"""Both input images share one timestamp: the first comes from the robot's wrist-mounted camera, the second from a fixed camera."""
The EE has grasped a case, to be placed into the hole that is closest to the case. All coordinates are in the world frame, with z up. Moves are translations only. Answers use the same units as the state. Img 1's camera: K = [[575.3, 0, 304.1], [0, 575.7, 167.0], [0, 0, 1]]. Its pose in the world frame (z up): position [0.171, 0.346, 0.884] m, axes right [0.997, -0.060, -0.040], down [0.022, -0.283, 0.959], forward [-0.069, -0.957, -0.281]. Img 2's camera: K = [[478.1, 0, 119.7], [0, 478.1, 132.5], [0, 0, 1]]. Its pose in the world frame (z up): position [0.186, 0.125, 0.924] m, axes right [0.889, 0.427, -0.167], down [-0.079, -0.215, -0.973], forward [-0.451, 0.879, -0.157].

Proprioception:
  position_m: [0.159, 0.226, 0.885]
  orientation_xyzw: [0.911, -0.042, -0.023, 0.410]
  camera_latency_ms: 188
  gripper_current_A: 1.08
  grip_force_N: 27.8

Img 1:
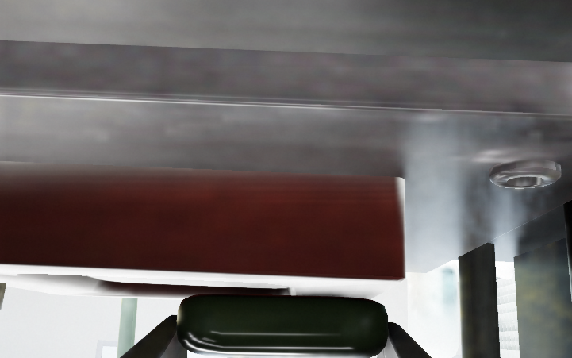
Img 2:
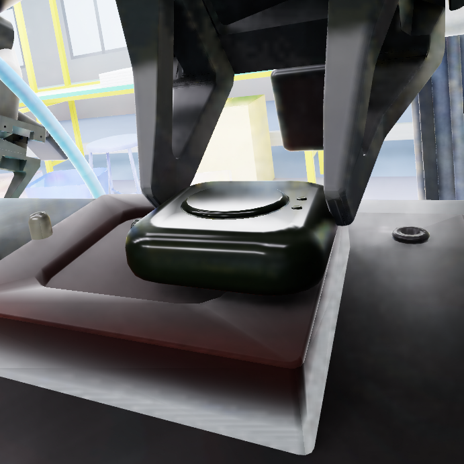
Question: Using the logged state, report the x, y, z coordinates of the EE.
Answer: [0.159, 0.226, 0.885]
